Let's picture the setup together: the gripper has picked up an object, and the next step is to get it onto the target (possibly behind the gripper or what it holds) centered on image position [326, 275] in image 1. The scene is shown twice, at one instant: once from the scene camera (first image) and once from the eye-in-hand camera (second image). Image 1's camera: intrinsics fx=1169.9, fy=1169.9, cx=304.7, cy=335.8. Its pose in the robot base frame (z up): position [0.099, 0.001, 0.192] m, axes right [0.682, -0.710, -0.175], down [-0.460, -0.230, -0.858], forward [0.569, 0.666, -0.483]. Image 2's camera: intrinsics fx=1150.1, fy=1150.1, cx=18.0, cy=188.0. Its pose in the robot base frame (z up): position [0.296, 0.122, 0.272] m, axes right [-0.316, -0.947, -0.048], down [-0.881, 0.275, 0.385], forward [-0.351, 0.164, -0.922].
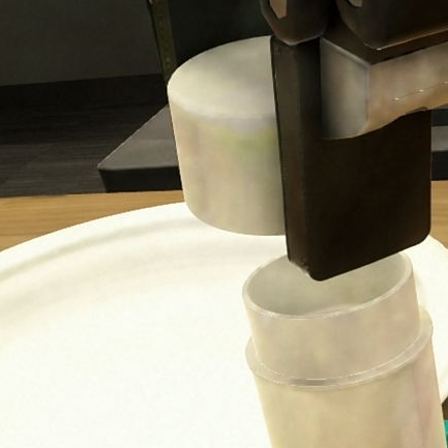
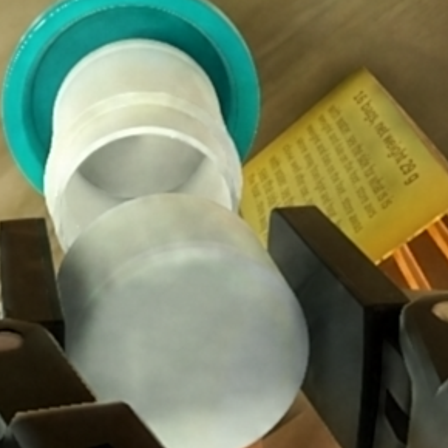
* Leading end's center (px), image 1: (285, 186)
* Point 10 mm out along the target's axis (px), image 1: (316, 222)
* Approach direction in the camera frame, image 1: [0.18, 0.86, 0.48]
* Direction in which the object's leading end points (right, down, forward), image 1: [0.09, 0.82, 0.57]
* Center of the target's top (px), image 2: (146, 215)
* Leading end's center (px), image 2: (162, 296)
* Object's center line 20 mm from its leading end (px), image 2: (191, 364)
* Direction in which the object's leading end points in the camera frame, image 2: [-0.07, -0.35, 0.93]
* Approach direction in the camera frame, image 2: [0.05, -0.38, 0.92]
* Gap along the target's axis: 18.7 mm
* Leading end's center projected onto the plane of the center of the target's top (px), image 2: (154, 242)
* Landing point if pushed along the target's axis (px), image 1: (306, 288)
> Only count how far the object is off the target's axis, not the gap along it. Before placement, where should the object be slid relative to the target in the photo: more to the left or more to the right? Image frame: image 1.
It should be slid more to the right.
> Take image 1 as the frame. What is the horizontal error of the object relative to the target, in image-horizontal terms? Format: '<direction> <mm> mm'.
left 3.8 mm
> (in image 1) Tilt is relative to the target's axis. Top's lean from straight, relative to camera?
6° toward the camera.
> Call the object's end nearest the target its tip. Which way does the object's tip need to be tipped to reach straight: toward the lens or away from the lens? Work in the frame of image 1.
Toward the lens, by 6°.
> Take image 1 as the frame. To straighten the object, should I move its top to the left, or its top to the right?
Top to the left
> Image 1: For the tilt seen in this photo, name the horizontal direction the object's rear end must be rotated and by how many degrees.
Left, 5°
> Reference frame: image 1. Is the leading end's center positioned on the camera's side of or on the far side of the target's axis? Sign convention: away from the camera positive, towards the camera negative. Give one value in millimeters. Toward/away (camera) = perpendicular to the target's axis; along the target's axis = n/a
-3.3
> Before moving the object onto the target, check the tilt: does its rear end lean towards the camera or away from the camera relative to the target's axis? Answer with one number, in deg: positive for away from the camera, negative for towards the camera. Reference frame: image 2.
-1
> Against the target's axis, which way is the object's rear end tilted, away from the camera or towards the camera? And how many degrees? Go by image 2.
Towards, 1°
